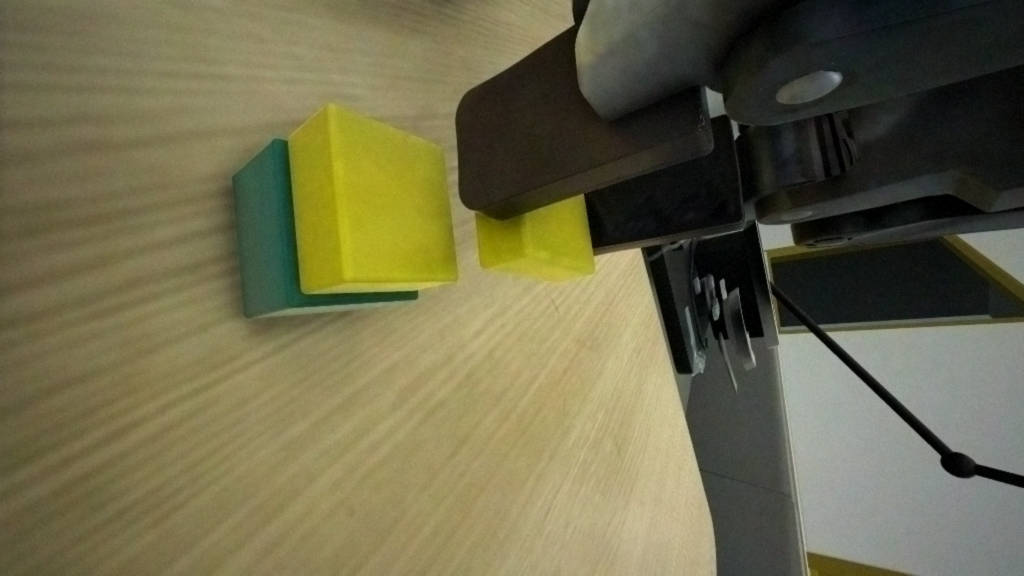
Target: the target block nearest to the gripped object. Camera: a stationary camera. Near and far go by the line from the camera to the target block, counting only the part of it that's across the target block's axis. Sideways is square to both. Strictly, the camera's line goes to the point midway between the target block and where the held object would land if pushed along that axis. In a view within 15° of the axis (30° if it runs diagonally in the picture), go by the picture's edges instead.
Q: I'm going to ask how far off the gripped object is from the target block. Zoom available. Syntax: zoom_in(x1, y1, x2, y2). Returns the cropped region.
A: zoom_in(230, 0, 630, 400)
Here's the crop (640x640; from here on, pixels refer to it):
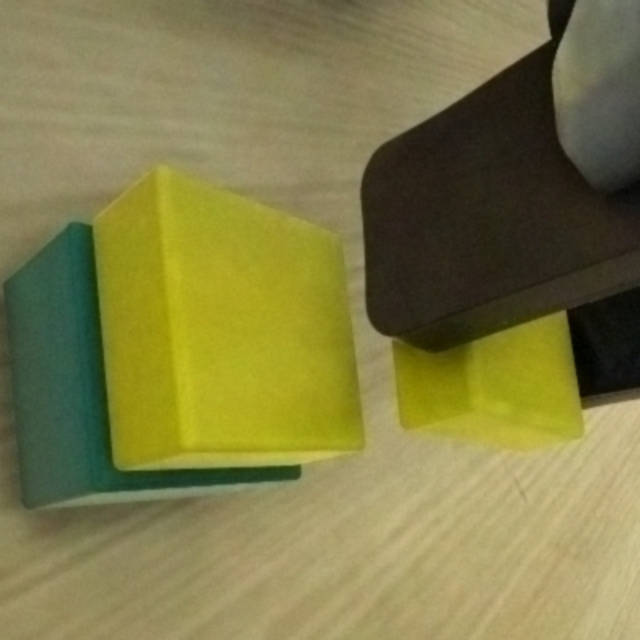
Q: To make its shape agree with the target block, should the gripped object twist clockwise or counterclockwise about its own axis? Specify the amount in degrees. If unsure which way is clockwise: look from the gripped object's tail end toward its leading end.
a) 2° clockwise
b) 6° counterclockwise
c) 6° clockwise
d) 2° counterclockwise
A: b
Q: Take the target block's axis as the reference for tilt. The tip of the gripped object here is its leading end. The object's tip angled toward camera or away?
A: toward
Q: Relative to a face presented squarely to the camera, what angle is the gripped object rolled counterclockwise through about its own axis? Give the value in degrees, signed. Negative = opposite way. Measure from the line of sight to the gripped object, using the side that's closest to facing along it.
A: -27
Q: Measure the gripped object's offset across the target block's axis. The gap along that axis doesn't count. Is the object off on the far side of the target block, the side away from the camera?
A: Yes
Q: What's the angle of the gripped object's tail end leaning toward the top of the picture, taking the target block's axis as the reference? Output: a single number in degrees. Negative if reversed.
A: 3
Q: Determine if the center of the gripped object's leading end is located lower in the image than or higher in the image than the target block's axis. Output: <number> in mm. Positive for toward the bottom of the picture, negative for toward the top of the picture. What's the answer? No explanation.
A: 8
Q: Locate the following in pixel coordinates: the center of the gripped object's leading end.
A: (453, 329)
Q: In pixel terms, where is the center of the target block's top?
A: (278, 324)
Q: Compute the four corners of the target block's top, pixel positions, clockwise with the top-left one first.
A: (155, 156), (345, 233), (370, 451), (183, 452)
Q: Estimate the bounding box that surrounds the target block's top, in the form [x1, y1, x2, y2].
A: [155, 156, 370, 452]
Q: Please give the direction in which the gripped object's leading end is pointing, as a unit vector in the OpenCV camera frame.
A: [-0.80, 0.20, 0.57]
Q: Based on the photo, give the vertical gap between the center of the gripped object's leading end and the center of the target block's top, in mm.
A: 15 mm
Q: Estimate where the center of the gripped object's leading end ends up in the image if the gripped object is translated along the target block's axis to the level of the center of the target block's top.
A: (375, 355)
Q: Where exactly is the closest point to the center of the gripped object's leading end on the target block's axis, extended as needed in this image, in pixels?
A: (360, 288)
